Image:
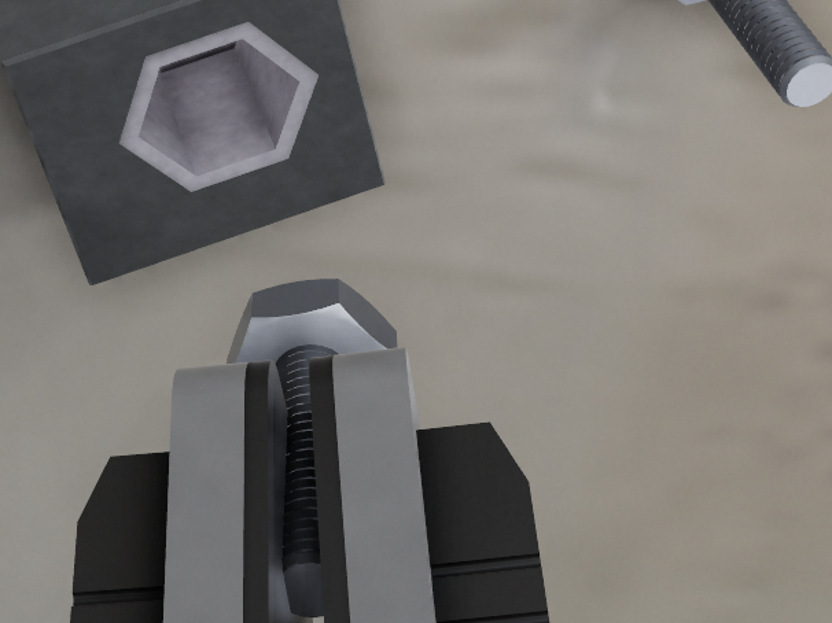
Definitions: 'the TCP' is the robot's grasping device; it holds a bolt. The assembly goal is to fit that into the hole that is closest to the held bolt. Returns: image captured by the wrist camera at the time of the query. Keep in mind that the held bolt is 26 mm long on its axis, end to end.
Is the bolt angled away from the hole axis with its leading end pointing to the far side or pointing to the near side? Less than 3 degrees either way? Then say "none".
Far side
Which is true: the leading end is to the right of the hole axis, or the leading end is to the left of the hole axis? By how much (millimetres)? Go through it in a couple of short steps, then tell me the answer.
Leading end at (311, 340), hole at (219, 109)
Gap along the axis ≈ 30.2 mm
Pushed straight in, it lands at (221, 105)
Its miss has a component of 2.9 px right
Scale that way ≈ 11.22 px/mm
Offset = 2.9 / 11.22 = 0.3 mm
Final answer: Right, 0.3 mm
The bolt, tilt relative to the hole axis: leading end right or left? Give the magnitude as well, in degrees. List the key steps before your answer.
Leading end at (311, 340)
20 mm back along its center line: (311, 521)
If it were straight, that would be at (387, 537)
The difference has a component of 64.6 px left
At about 14.39 px/mm, that's 64.6 / 14.39 = 4.5 mm
Its back end leans asin(4.5 / 20) = 13° that way, so its leading end points right
Final answer: Right, 13 degrees
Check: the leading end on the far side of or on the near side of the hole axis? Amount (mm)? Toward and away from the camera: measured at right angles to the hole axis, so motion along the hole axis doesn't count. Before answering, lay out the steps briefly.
Leading end at (311, 340), hole at (219, 109)
Gap along the axis ≈ 30.2 mm
Pushed straight in, it lands at (221, 105)
Its miss has a component of 2.3 px to the near side
Scale that way ≈ 8.58 px/mm
Offset = 2.3 / 8.58 = 0.3 mm
Final answer: Near side, 0.3 mm
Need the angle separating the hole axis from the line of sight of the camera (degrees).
40 degrees
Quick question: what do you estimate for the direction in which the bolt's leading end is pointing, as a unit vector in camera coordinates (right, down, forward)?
[0.04, -0.50, 0.86]
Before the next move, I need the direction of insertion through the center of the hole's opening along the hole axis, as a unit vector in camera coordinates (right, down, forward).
[-0.23, -0.58, 0.78]
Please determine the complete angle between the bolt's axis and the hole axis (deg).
17 degrees
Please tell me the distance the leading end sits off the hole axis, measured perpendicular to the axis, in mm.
0.4 mm
